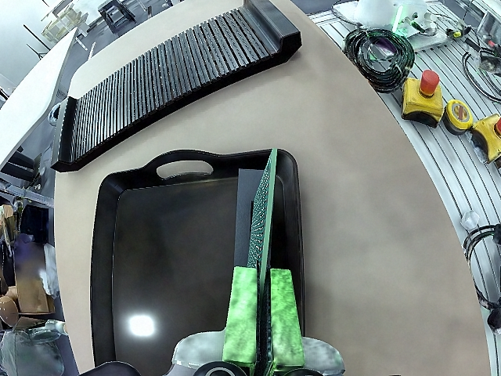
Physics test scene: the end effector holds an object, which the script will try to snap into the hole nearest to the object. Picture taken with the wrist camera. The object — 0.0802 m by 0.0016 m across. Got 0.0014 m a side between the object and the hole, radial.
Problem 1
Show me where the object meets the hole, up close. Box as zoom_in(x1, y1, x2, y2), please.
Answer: zoom_in(170, 140, 390, 360)
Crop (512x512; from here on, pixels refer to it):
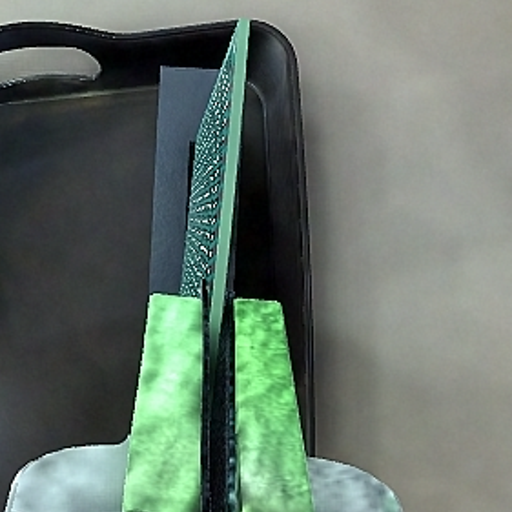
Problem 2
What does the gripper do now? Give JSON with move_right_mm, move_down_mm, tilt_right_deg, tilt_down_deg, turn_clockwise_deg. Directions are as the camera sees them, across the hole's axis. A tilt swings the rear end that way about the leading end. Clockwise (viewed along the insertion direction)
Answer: {"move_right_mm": 1.4, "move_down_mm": 2.6, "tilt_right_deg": 1, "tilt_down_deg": -1, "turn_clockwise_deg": -3}
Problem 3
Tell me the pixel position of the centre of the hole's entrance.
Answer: (190,260)
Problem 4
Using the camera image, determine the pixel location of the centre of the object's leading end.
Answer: (186,252)
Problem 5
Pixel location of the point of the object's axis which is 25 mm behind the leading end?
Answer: (189,257)
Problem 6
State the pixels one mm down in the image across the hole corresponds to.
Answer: 2.9
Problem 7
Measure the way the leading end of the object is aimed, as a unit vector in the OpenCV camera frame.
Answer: [-0.04, 0.19, 0.98]
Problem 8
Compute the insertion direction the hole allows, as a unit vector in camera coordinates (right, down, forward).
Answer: [-0.05, 0.20, 0.98]
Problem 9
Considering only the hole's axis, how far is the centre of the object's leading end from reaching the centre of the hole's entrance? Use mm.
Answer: Hard to tell when looking along the axis: about 0 to 7 mm. A look from the side would settle it.
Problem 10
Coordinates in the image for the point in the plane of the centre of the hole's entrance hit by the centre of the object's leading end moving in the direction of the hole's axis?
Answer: (186,252)
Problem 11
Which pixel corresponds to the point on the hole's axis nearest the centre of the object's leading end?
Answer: (190,260)
